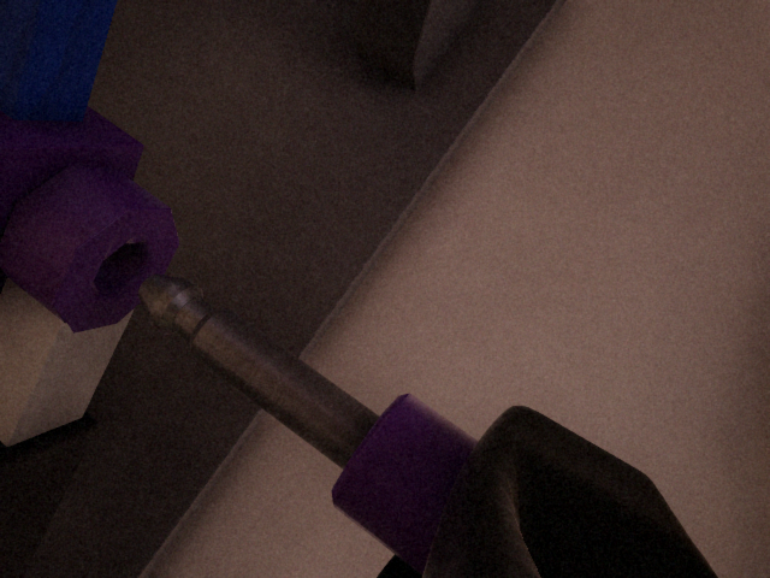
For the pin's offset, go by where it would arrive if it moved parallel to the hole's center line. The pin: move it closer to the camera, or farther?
Farther

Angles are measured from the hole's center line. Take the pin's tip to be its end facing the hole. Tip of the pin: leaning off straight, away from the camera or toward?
Away

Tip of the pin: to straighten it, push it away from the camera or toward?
Toward

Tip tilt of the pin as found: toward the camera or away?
As found, the tip is tilted 2° away from the camera.
